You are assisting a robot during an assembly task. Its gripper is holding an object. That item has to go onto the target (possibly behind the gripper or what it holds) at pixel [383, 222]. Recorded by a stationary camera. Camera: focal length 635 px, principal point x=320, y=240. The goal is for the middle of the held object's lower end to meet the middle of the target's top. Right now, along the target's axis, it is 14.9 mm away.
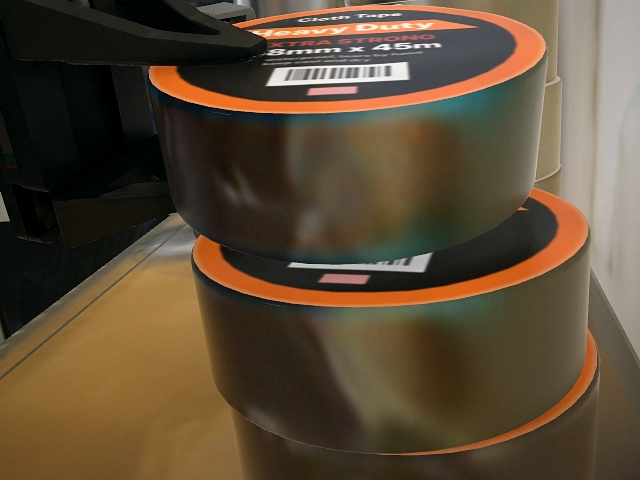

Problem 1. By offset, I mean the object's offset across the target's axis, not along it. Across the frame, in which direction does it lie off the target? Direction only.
left

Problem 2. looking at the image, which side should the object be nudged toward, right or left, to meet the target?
right

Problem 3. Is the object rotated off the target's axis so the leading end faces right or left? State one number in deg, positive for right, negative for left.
-2

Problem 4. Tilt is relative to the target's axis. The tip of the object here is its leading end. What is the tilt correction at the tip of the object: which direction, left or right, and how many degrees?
Right, 2°

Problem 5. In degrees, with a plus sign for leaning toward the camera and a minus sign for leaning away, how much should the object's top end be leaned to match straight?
-11°

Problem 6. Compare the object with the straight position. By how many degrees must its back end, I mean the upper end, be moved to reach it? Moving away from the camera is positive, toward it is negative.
+11°

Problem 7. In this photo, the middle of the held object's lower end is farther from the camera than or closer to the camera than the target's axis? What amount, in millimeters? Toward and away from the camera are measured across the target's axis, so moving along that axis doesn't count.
farther, 21.4 mm

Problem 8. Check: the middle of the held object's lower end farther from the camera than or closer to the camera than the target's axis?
farther
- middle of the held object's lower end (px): x=349, y=168
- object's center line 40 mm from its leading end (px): x=342, y=60
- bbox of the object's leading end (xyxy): [173, 107, 534, 266]
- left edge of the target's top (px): x=195, y=237
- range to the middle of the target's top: 22.1 cm
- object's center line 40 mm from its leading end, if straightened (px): x=339, y=57
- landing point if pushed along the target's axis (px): x=352, y=207
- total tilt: 11°
